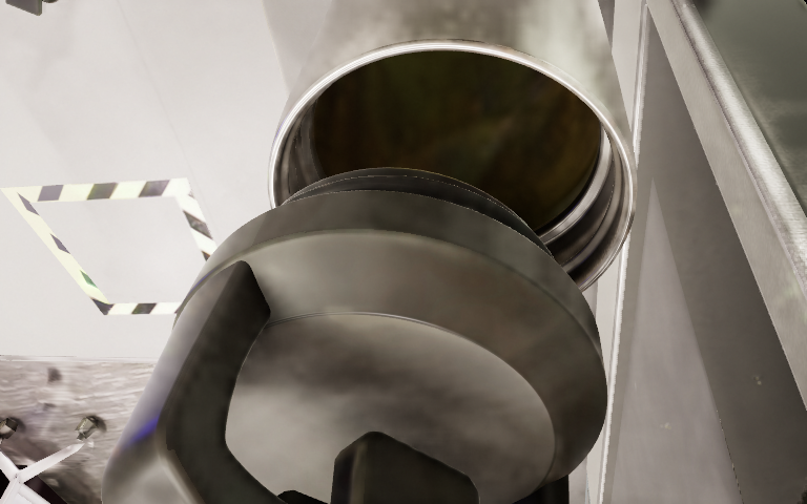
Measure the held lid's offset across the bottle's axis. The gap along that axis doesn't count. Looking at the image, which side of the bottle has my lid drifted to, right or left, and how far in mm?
Left, 6.6 mm
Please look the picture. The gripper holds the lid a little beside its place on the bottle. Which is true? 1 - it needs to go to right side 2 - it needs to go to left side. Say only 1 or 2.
1
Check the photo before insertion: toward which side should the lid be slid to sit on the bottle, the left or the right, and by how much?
The right, 6.6 mm
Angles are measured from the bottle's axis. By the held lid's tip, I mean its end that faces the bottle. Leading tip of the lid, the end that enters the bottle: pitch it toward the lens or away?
Toward the lens
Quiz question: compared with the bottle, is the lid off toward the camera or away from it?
Away from it
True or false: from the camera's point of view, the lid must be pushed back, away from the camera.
False
